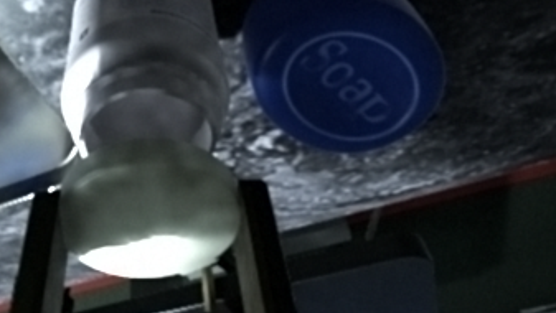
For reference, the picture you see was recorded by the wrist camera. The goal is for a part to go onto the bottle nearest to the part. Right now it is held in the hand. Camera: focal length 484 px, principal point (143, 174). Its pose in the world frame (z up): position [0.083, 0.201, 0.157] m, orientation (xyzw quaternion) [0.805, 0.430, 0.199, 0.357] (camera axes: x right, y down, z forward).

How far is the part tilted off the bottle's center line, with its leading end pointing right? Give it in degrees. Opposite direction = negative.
-1
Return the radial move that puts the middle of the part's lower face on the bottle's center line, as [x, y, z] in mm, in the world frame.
[-1.3, 1.1, 0.0]
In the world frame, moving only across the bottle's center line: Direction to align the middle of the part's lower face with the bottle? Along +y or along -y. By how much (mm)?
1.1 mm +y
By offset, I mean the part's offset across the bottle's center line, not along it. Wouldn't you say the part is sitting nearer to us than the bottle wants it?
No
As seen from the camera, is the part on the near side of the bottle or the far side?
far
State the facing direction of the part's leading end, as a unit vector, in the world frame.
[0.02, -0.03, -1.00]
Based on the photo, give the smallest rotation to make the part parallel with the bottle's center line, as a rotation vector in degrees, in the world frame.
[2, 1, 0]
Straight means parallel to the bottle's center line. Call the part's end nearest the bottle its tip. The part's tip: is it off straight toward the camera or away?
Away, by 2°.
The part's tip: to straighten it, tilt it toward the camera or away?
Toward, by 2°.
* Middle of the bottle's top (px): (147, 143)
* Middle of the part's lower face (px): (148, 203)
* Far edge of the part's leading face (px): (149, 254)
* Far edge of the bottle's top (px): (148, 188)
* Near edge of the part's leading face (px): (146, 136)
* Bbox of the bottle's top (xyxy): [77, 88, 217, 188]
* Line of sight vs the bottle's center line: 45°
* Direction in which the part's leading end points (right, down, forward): [-0.03, -0.72, 0.69]
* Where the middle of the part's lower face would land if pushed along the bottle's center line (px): (146, 148)
